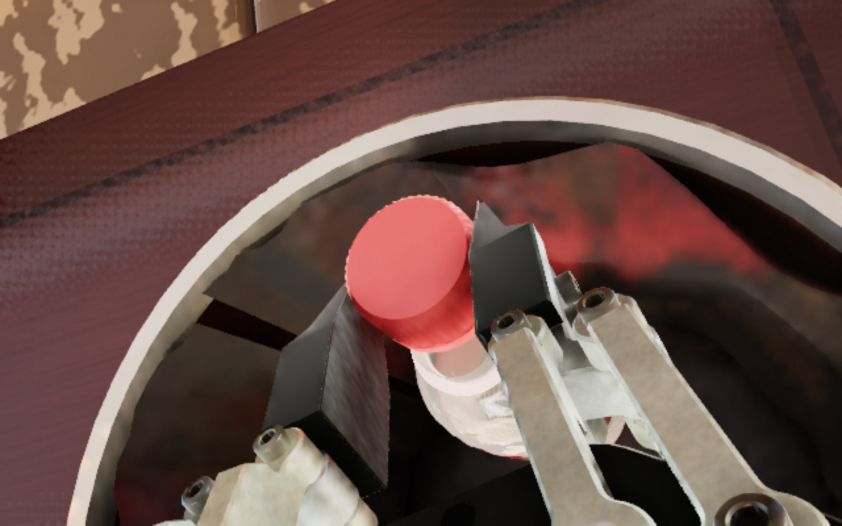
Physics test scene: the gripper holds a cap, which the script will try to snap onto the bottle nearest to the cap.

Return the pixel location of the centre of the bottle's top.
[462, 338]

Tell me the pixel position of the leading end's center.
[438, 287]

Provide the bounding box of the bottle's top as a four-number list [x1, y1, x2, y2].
[410, 284, 518, 395]

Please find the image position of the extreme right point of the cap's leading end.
[503, 278]

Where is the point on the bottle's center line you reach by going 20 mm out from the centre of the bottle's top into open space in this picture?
[440, 324]

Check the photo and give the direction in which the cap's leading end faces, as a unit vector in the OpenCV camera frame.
[0.42, 0.39, 0.82]

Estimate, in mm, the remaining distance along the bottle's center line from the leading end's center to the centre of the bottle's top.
50 mm

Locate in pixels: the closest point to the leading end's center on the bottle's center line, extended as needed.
[400, 299]

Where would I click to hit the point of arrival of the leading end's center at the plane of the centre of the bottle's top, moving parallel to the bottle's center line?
[494, 329]

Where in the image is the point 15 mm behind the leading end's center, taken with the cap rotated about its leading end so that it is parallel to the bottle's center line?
[415, 269]

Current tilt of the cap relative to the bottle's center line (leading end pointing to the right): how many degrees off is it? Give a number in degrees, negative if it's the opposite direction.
+5.2

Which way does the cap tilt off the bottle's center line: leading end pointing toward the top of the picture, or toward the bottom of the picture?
down

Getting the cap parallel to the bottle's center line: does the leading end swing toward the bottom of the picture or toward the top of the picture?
up

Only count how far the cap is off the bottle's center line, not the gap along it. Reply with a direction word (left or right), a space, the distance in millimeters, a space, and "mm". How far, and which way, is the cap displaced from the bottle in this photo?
right 9 mm

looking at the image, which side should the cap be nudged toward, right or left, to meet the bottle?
left

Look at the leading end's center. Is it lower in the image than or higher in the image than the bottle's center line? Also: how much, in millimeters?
higher, 2 mm

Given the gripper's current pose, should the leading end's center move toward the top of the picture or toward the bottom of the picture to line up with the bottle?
down
